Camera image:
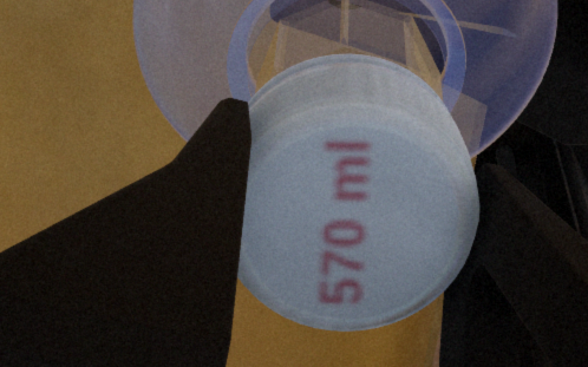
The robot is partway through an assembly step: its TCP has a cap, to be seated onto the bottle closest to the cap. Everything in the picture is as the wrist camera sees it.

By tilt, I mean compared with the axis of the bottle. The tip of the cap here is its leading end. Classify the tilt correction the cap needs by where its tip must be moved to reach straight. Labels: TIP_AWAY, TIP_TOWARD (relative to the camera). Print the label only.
TIP_TOWARD
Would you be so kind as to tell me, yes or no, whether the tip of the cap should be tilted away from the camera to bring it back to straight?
No
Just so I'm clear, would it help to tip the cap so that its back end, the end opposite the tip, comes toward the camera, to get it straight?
No
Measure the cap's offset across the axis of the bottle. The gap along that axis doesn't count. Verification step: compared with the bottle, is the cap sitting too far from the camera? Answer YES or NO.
YES
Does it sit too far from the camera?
Yes.
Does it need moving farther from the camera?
No.
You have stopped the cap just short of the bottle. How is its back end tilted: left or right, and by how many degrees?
Right, 3°
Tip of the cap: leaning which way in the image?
Left
